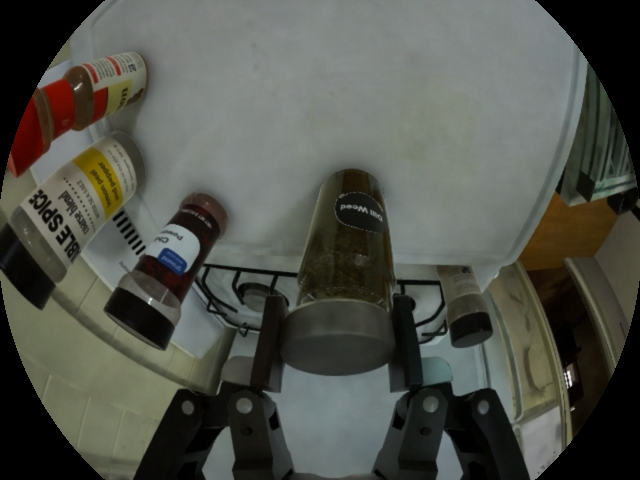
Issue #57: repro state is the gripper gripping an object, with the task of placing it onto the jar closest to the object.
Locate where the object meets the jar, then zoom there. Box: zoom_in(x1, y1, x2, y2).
zoom_in(240, 250, 410, 420)
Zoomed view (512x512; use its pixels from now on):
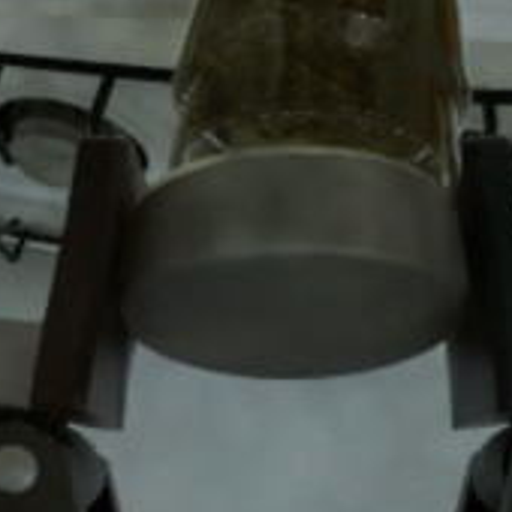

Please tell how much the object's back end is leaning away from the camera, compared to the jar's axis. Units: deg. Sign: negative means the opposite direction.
-5.4

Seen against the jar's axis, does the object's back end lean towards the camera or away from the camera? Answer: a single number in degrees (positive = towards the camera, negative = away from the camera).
5.4

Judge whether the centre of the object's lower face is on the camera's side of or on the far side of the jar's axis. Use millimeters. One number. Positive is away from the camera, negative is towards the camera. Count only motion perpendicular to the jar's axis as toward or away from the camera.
5.4

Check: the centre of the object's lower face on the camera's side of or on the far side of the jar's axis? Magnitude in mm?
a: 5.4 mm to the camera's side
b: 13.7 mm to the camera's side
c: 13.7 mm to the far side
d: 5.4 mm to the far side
d

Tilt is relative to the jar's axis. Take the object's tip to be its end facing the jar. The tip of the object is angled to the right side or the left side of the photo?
It is angled to the left side.

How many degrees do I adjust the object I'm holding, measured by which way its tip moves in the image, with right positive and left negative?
5.7°

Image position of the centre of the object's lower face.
(292, 241)

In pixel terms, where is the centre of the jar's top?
(313, 189)

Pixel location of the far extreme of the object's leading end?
(288, 305)

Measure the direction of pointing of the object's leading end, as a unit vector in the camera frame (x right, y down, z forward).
[0.04, -0.62, 0.79]

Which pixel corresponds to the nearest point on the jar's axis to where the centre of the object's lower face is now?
(309, 226)

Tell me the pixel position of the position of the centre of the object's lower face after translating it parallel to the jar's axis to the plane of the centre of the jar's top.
(296, 205)
